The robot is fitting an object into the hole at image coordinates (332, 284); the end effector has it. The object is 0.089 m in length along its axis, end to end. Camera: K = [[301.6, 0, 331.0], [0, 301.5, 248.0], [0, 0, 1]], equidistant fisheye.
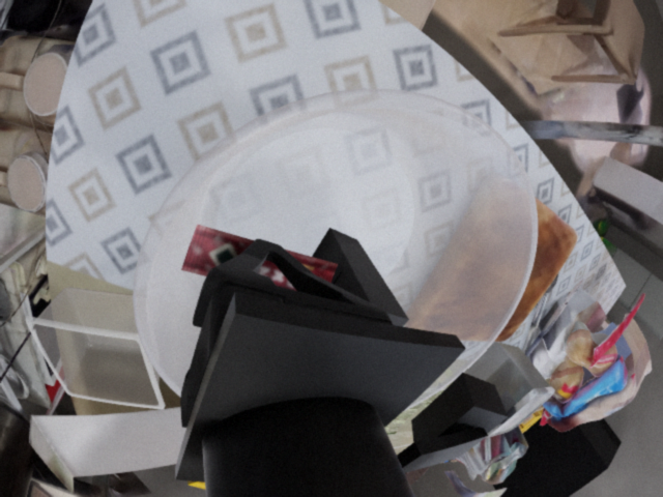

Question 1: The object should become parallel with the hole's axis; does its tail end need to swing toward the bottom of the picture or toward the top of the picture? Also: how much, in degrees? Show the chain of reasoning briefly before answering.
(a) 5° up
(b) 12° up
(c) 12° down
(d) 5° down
Leading end at (330, 283)
50 mm back along its center line: (254, 265)
If it were straight, that would be at (256, 257)
The difference has a component of 8.1 px toward the bottom of the picture
At about 1.8 px/mm, that's 8.1 / 1.8 = 4.5 mm
Its tail end leans asin(4.5 / 50) = 5° that way, so its leading end points toward the top of the picture
So: a
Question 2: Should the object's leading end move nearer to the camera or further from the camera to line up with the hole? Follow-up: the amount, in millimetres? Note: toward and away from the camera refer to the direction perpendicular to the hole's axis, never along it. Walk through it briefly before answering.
Leading end at (330, 283), hole at (332, 284)
Gap along the axis ≈ 8.0 mm
Pushed straight in, it lands at (341, 287)
Its miss has a component of 8.5 px nearer to the camera
Scale that way ≈ 0.78 px/mm
Offset = 8.5 / 0.78 = 10.9 mm
So: Further, 10.9 mm
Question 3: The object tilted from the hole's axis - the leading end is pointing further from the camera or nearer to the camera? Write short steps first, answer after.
If it were straight, the object would be seen about 61° from end-on
It's seen about 59° from end-on
Its tail end leans 61 - 59 = 2° nearer to the camera, so its leading end points further from the camera
So: Further
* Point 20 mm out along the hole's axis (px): (307, 275)
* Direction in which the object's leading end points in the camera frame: [0.84, 0.25, 0.49]
